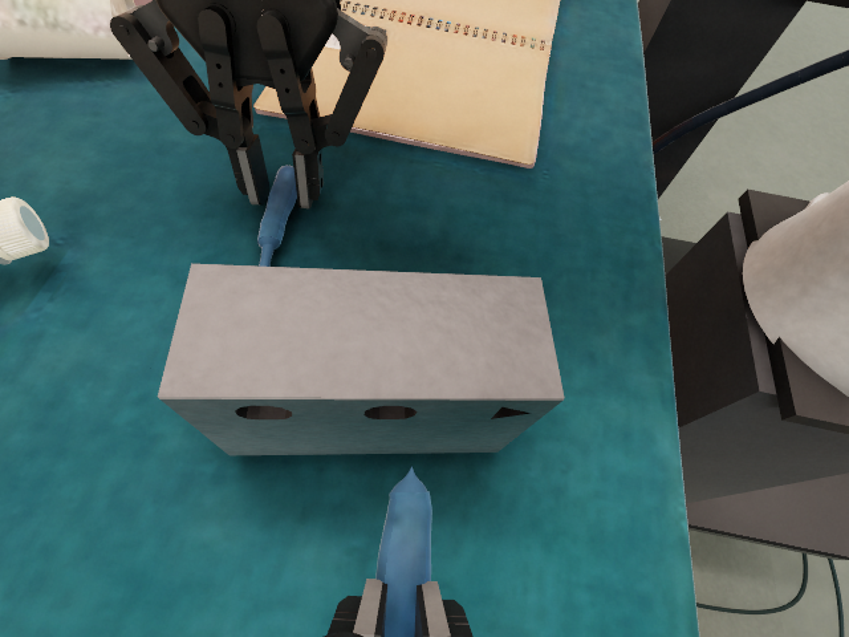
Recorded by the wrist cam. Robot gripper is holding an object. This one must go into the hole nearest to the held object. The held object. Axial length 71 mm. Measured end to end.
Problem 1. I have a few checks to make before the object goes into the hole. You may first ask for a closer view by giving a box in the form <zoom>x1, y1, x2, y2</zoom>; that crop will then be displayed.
<zoom>190, 237, 590, 637</zoom>
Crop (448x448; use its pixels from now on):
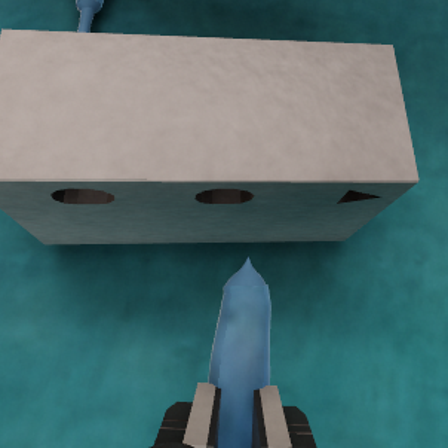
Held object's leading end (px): (248, 256)
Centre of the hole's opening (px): (224, 197)
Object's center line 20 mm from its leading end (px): (242, 328)
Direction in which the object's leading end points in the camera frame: [0.07, -0.93, 0.37]
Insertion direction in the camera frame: [-0.04, -0.88, 0.47]
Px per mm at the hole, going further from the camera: 0.9
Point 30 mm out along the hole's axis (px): (224, 298)
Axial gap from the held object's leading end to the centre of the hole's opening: 18.3 mm
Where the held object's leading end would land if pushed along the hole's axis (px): (247, 197)
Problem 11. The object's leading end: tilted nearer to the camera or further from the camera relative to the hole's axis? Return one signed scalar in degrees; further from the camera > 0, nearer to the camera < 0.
-7
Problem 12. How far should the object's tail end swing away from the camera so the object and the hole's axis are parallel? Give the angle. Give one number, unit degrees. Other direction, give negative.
-7
